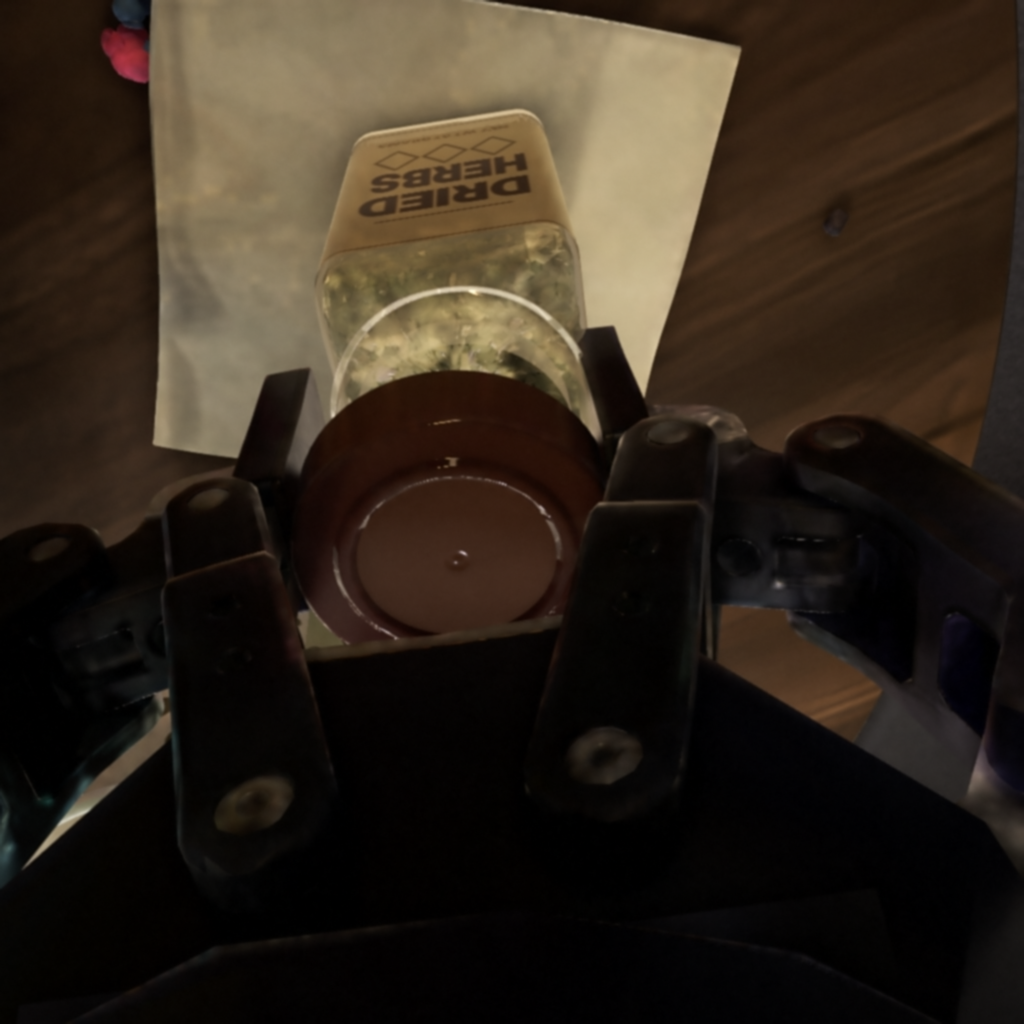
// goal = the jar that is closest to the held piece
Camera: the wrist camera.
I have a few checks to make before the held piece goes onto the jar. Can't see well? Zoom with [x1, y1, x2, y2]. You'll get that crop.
[70, 180, 680, 790]
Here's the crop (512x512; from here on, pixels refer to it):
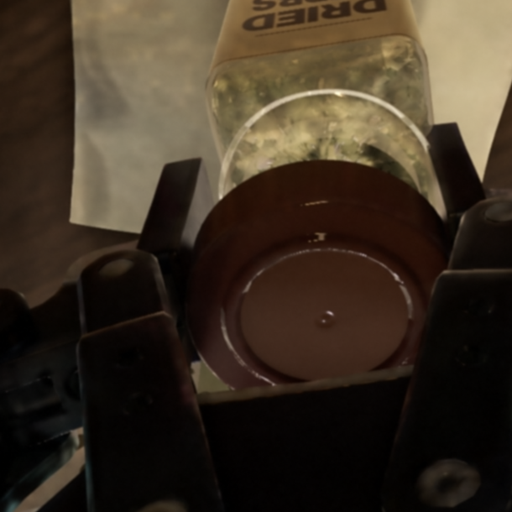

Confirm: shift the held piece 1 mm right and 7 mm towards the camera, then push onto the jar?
No. Swing the held piece's rear end 2.3° towards the camera, pivoting on its leading end. Then make that move, and push it straight on.
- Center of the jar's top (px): (331, 222)
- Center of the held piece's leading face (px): (323, 274)
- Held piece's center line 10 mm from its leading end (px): (325, 310)
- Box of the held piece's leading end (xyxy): [190, 159, 453, 370]

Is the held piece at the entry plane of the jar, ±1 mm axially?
No
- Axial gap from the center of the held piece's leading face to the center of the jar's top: 5 mm
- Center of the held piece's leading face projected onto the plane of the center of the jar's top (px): (323, 258)
